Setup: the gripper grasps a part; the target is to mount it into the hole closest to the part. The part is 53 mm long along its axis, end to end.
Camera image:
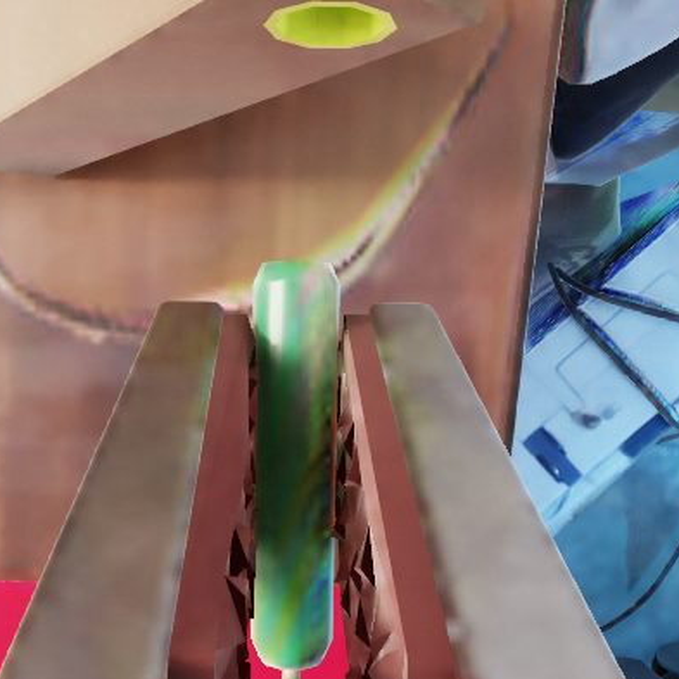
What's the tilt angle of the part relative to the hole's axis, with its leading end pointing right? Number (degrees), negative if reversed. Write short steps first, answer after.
Leading end at [296, 263]
30 mm back along its center line: [292, 622]
If it were straight, that would be at [286, 622]
The difference has a component of 6.1 px right
At about 11.71 px/mm, that's 6.1 / 11.71 = 0.5 mm
Its tail end leans asin(0.5 / 30) = 1° that way, so its leading end points left
Final answer: -1
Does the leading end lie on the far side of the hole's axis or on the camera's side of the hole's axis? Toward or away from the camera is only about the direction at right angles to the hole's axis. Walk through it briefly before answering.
Leading end at [296, 263], hole at [330, 26]
Gap along the axis ≈ 18.6 mm
Pushed straight in, it lands at [304, 15]
Its miss has a component of 10.3 px towards the camera
Scale that way ≈ 4.71 px/mm
Offset = 10.3 / 4.71 = 2.2 mm
Final answer: Camera's side
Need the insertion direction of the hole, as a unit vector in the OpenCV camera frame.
[0.03, -0.99, -0.14]
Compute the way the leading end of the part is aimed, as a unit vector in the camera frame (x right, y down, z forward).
[0.01, -0.99, -0.14]
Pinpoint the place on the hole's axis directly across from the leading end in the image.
[322, 266]
